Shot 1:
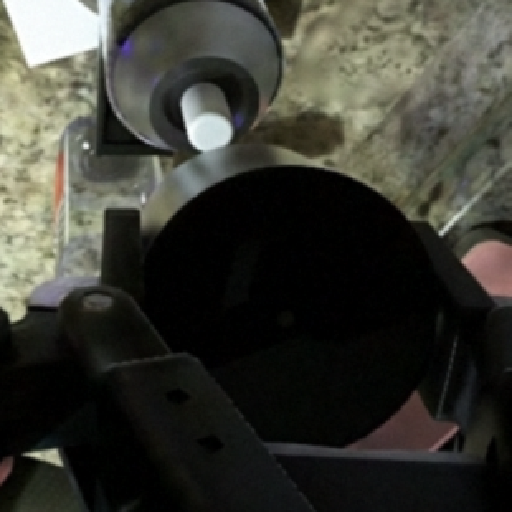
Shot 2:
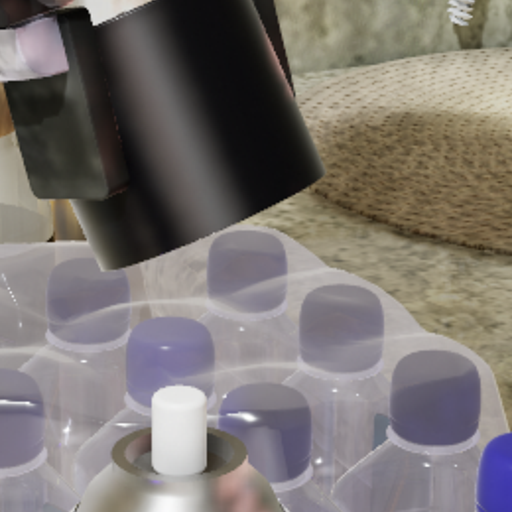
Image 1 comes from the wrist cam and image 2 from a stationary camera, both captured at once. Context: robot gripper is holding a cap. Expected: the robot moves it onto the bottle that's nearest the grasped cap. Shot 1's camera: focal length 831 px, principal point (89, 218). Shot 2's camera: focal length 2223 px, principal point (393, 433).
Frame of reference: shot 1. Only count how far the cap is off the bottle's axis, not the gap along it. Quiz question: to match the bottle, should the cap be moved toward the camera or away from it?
Toward it

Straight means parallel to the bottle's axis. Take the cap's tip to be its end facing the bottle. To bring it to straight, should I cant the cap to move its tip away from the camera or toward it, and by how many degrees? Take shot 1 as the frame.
Tip toward the camera, 27°

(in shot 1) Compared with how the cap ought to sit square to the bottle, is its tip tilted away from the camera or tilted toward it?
Away from the camera
